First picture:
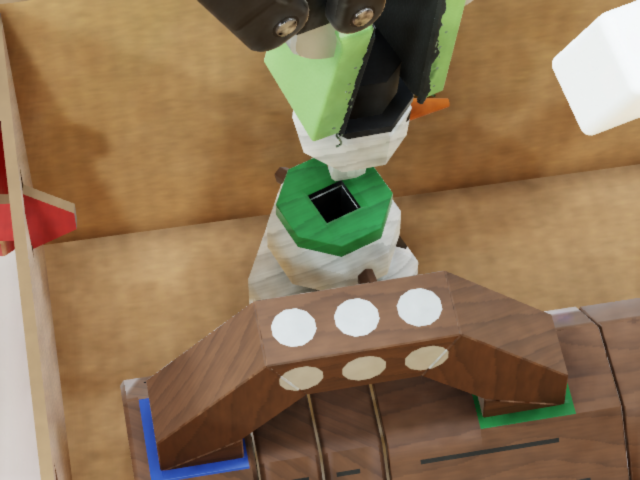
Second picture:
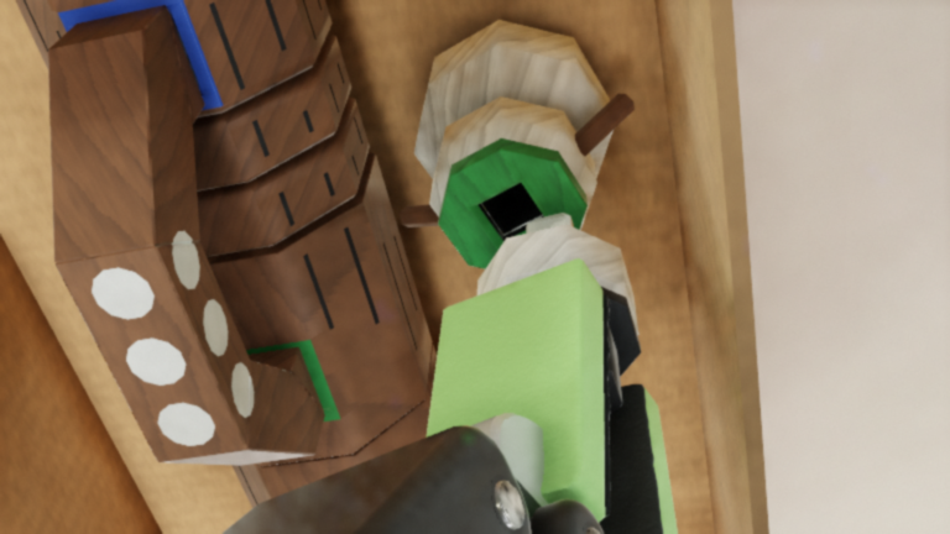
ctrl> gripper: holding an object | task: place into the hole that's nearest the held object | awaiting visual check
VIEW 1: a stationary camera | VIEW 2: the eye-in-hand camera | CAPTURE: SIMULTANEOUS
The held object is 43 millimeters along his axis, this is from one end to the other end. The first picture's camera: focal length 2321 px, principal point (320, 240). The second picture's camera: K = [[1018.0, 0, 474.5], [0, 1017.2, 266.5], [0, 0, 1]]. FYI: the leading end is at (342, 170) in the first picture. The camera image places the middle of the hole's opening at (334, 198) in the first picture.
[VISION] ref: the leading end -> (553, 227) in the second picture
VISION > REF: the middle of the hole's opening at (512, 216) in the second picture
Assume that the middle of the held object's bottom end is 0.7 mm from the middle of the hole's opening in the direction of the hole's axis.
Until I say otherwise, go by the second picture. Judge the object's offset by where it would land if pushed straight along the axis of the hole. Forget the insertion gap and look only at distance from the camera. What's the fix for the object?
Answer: Move it toward the camera.
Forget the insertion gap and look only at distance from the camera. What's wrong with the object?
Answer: Too far from the camera.
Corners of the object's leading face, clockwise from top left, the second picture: (530, 216), (566, 208), (576, 237), (540, 245)
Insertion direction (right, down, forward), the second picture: [0.04, -0.55, 0.83]
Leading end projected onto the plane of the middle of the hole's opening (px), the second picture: (553, 225)
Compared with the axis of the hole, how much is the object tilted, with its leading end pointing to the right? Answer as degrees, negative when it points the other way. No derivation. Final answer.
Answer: 0
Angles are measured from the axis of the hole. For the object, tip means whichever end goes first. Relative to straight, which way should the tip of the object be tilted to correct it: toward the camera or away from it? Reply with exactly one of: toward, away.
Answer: away
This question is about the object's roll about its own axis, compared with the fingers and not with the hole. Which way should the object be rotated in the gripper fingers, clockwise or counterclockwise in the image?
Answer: Counterclockwise
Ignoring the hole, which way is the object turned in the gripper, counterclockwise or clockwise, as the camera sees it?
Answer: It's turned clockwise in the gripper.
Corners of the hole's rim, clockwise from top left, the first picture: (303, 191), (342, 173), (365, 205), (325, 223)
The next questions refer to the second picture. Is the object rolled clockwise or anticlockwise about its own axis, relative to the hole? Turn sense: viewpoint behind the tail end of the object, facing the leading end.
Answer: Clockwise
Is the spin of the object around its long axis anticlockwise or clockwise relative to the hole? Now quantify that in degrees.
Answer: 14° clockwise
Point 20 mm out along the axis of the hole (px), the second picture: (511, 279)
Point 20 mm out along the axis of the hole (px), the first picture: (334, 146)
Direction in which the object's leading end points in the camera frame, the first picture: [-0.08, 0.56, 0.83]
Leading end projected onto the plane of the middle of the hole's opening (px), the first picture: (342, 172)
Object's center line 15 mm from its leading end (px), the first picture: (348, 131)
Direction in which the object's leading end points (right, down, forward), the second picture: [0.04, -0.62, 0.79]
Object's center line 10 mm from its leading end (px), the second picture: (554, 261)
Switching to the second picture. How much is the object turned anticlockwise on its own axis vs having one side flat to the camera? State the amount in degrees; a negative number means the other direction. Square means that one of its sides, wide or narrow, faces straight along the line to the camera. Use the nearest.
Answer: 13
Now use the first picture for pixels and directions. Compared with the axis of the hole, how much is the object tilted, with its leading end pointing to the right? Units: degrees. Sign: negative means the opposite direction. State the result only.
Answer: -4
